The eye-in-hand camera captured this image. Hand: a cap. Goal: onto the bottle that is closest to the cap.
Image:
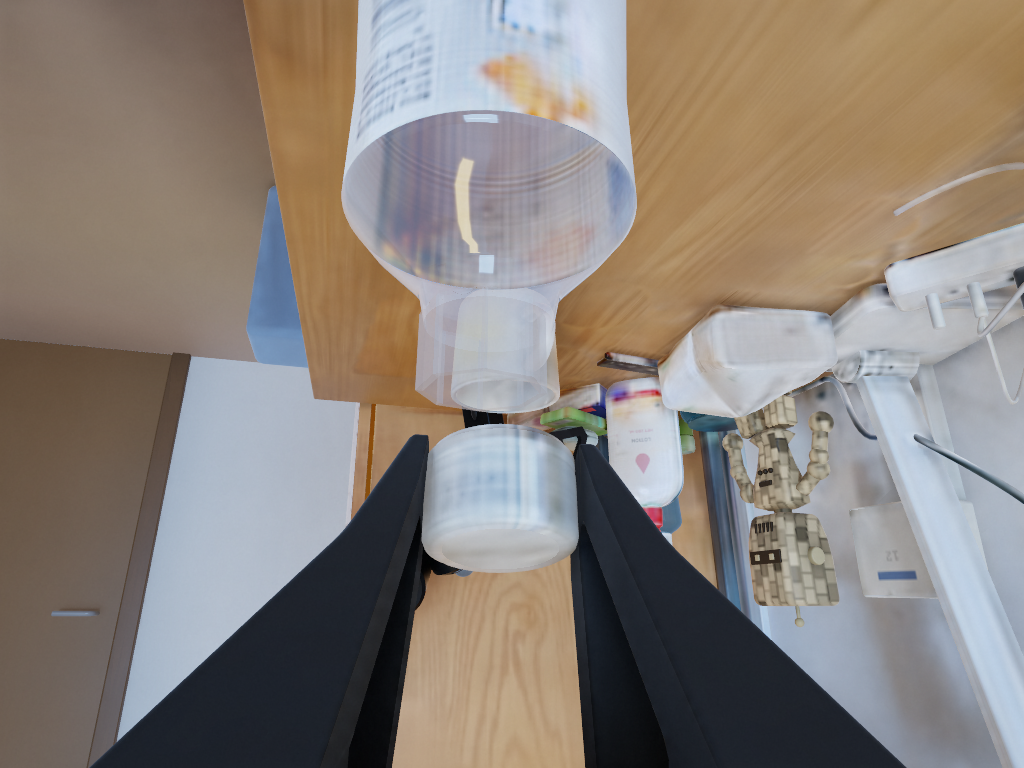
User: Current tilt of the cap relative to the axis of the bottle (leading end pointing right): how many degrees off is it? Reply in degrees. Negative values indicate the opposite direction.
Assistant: -0.4
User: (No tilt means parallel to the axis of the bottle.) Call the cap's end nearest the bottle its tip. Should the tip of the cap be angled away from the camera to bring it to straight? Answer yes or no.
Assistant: no
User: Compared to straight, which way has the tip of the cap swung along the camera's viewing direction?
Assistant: Away from the camera
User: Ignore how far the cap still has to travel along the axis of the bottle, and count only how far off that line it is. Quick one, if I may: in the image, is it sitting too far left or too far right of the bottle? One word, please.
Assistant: right
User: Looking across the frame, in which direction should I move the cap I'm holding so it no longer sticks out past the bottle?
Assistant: To the left.
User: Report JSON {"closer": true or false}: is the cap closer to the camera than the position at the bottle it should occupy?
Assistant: {"closer": false}
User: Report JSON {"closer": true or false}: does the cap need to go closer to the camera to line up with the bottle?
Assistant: {"closer": true}
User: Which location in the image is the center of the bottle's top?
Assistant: (481, 391)
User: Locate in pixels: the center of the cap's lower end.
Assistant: (500, 456)
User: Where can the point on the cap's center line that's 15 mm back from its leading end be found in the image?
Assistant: (500, 528)
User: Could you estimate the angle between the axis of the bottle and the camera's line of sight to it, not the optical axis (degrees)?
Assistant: 70.9 degrees
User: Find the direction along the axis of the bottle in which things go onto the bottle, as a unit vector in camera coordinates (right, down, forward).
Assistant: [0.00, -0.94, 0.34]
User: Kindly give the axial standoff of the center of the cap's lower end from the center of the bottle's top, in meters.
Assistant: 0.0088 m
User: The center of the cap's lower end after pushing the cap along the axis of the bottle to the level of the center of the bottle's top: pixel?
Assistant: (500, 414)
